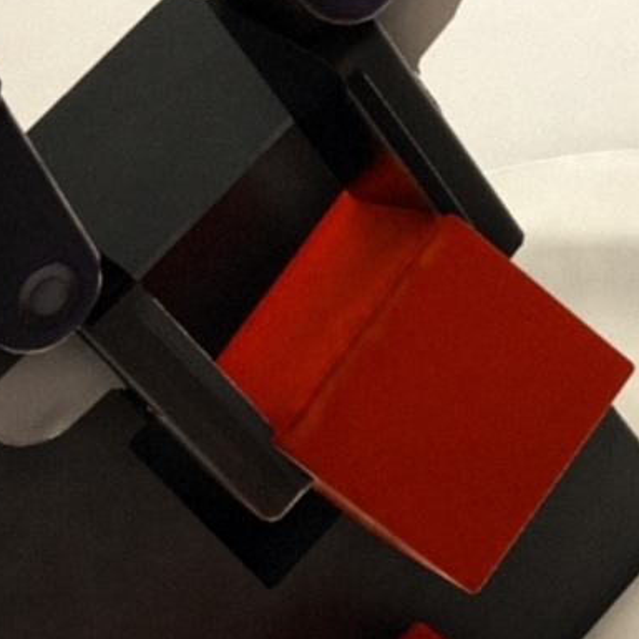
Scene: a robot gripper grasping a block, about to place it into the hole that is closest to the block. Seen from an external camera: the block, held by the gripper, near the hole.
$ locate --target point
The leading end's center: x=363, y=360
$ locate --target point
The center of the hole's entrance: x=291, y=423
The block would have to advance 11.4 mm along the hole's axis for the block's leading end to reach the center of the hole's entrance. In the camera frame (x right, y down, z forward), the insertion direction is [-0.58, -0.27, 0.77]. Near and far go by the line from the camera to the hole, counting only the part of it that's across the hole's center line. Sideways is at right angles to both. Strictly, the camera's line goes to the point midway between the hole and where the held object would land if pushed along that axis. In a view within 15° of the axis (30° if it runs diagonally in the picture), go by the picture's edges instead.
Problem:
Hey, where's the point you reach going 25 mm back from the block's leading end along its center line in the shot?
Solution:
x=449, y=398
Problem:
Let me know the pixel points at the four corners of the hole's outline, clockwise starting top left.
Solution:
x=313, y=249, x=443, y=404, x=270, y=591, x=125, y=444
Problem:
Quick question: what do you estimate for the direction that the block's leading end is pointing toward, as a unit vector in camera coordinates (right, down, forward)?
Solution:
[-0.42, -0.09, 0.90]
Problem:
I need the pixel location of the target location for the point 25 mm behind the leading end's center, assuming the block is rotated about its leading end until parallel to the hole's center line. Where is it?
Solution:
x=488, y=439
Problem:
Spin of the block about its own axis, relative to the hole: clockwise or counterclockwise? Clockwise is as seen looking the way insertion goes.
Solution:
Counterclockwise
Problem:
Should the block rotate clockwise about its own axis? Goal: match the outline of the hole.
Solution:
Yes
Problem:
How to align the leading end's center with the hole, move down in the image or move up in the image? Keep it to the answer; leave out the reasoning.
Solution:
Down
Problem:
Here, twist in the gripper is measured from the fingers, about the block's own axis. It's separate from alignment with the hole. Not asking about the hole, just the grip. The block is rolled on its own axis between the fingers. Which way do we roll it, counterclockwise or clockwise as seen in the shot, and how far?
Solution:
Clockwise, 7°
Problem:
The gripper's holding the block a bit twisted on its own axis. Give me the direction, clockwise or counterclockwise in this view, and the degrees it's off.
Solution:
Counterclockwise, 7°
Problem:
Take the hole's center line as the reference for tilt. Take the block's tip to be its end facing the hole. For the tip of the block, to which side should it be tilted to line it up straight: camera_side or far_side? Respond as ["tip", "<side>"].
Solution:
["tip", "camera_side"]
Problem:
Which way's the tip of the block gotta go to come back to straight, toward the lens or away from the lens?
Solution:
Toward
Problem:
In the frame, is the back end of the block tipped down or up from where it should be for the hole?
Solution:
up
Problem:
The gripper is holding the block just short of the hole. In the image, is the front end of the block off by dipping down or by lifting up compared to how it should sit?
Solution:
down
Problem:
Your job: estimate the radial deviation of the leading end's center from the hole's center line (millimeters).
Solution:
11 mm
